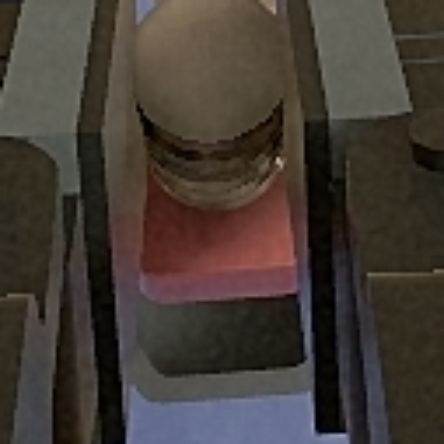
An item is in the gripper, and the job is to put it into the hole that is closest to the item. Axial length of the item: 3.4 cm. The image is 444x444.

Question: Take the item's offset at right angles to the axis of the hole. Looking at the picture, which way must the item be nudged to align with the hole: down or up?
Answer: Down
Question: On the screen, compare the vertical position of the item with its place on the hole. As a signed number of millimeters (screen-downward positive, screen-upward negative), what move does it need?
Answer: +1.9 mm
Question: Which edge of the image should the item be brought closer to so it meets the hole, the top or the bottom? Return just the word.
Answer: bottom
